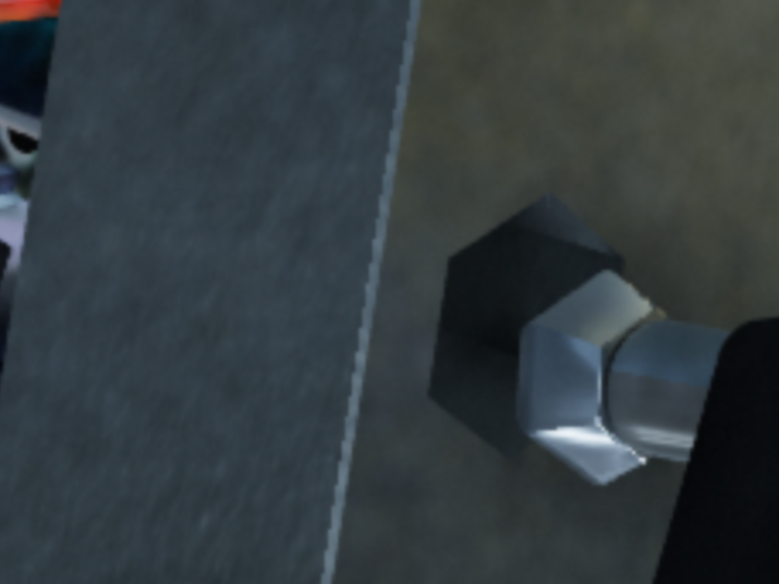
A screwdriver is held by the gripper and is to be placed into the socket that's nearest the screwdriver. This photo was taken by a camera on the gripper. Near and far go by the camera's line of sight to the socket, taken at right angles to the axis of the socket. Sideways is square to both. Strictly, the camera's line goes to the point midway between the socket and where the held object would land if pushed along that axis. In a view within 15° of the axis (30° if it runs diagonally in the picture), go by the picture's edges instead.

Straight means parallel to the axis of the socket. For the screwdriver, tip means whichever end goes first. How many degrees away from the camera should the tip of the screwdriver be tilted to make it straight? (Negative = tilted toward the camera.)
-8°
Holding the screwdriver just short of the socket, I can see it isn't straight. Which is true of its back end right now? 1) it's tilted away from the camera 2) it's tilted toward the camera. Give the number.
2
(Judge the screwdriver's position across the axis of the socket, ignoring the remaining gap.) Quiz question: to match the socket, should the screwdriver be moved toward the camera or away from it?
Away from it
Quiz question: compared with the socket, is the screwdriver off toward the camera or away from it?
Toward it
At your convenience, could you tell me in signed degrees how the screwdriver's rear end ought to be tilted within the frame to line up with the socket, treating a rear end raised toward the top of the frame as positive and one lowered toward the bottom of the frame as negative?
-6°
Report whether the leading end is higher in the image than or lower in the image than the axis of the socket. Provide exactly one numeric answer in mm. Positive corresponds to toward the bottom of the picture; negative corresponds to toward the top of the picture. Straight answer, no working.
+1.7
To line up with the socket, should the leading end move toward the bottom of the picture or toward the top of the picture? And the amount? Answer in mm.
1.7 mm up
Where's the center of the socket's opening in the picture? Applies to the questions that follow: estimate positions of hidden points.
(529, 325)
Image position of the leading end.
(570, 371)
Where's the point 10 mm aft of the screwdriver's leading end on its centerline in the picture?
(680, 391)
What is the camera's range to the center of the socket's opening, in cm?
16.2 cm
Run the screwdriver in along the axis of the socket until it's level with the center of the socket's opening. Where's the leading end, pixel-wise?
(495, 344)
